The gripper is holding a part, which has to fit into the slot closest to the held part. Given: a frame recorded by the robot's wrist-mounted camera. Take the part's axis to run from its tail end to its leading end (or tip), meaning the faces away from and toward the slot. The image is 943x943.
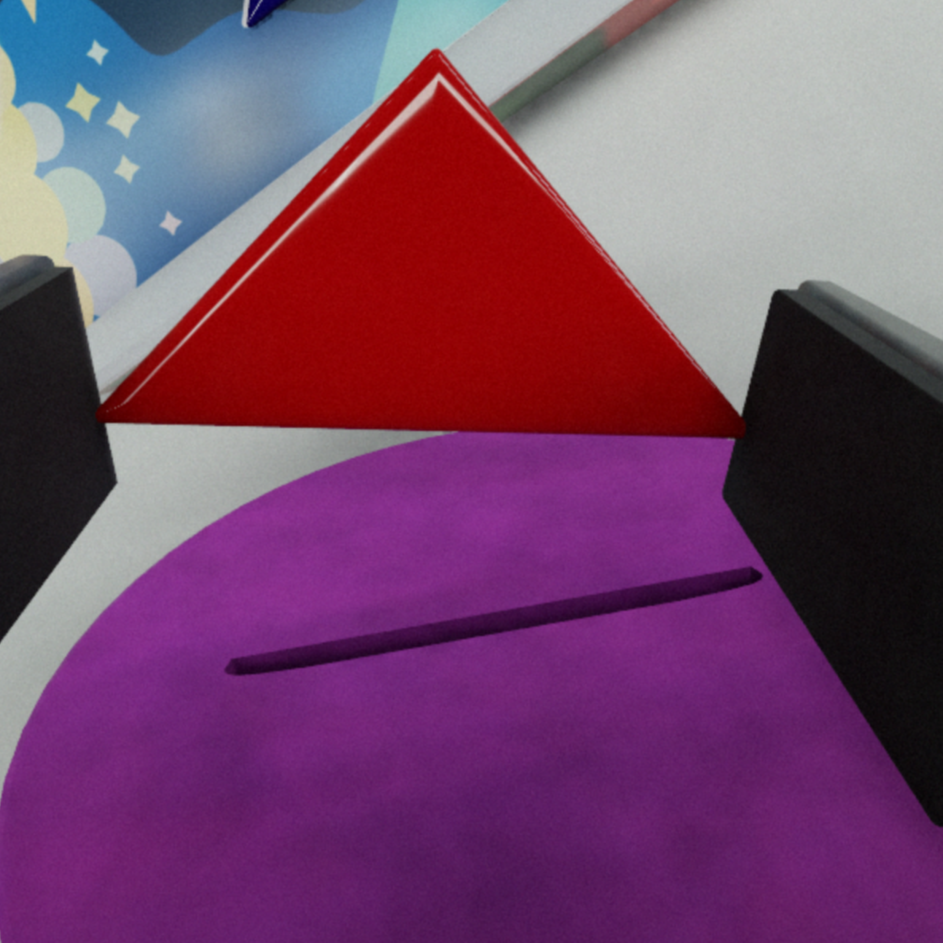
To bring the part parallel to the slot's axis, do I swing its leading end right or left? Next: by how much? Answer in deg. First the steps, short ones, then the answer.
Leading end at (426, 430)
30 mm back along its center line: (433, 170)
If it were straight, that would be at (380, 175)
The difference has a component of 52.8 px right
At about 9.18 px/mm, that's 52.8 / 9.18 = 5.8 mm
Its tail end leans asin(5.8 / 30) = 11° that way, so its leading end points left
=> right, 11°
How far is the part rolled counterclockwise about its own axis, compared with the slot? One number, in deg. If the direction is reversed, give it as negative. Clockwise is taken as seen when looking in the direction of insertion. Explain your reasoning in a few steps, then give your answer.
Across its leading end, its midline runs from (99, 422) to (745, 438)
Matched to the slot, that would run from (92, 427) to (738, 433)
So it's rolled about 3° clockwise
=> -3
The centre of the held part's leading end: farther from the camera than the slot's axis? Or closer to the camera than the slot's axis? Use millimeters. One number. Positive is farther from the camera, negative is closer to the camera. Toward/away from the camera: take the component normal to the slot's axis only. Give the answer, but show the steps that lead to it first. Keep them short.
Leading end at (426, 430), slot at (493, 622)
Gap along the axis ≈ 36.0 mm
Pushed straight in, it lands at (466, 648)
Its miss has a component of 20.6 px closer to the camera
Scale that way ≈ 4.32 px/mm
Offset = 20.6 / 4.32 = 4.8 mm
=> -4.8
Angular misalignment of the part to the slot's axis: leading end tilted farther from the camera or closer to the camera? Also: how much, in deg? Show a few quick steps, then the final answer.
If it were straight, the part would be seen about 66° from end-on
It's seen about 75° from end-on
Its tail end leans 75 - 66 = 9° farther from the camera, so its leading end points closer to the camera
=> closer, 9°
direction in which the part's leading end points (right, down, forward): [-0.03, 0.94, 0.35]
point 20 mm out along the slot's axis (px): (476, 513)
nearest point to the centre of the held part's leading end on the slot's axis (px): (460, 409)
